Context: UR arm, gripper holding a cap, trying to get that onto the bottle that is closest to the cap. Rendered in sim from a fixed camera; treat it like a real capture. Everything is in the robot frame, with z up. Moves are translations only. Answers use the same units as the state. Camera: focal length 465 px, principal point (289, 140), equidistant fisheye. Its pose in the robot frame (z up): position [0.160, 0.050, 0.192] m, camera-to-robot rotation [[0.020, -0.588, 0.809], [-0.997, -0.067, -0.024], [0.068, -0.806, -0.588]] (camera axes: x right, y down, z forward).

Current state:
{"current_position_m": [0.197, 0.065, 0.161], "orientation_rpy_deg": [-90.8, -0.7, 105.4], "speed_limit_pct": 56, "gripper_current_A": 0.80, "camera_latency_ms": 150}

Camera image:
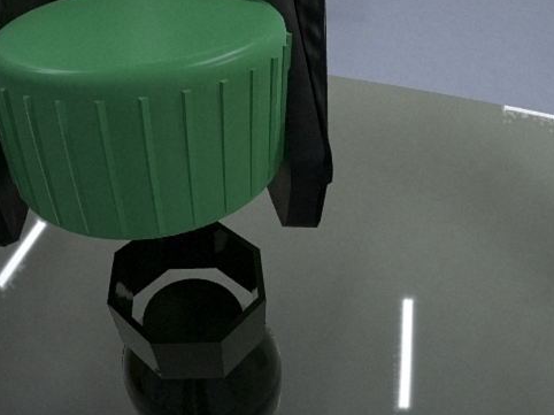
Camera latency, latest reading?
150 ms
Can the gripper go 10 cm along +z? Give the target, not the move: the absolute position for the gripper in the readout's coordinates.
[0.197, 0.065, 0.261]
